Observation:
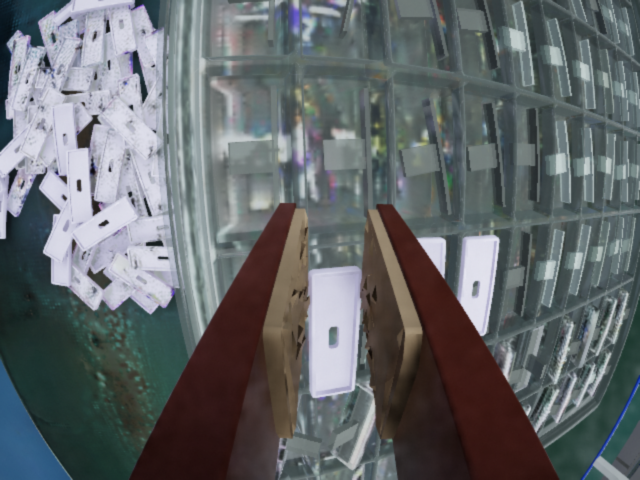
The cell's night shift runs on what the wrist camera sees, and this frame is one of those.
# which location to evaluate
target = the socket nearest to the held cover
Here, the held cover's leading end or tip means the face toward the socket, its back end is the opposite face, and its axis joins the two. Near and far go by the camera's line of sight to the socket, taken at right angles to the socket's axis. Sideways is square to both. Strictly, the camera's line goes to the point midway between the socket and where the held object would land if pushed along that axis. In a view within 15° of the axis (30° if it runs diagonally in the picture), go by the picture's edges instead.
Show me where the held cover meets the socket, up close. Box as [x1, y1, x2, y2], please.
[190, 210, 440, 460]
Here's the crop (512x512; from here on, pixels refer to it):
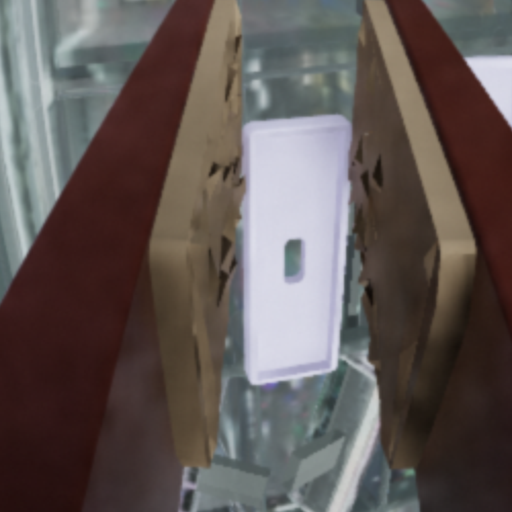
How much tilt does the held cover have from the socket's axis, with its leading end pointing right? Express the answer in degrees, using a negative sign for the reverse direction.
1
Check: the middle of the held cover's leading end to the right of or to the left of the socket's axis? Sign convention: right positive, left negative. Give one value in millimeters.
-6.3
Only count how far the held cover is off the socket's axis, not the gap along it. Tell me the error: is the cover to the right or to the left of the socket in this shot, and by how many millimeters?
To the left, 6.3 millimeters
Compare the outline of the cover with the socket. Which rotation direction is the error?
Clockwise
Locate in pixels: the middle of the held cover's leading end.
(290, 254)
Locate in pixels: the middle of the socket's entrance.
(330, 224)
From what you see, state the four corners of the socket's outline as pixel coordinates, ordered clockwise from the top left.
(244, 80), (409, 63), (396, 332), (257, 362)
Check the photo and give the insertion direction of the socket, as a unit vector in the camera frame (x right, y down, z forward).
[-0.26, -0.23, 0.94]
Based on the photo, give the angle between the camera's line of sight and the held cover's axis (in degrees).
36 degrees
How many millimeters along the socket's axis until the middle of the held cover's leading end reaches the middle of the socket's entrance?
4.8 mm
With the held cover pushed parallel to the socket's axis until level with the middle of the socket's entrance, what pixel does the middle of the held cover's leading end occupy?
(279, 236)
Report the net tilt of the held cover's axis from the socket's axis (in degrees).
2 degrees
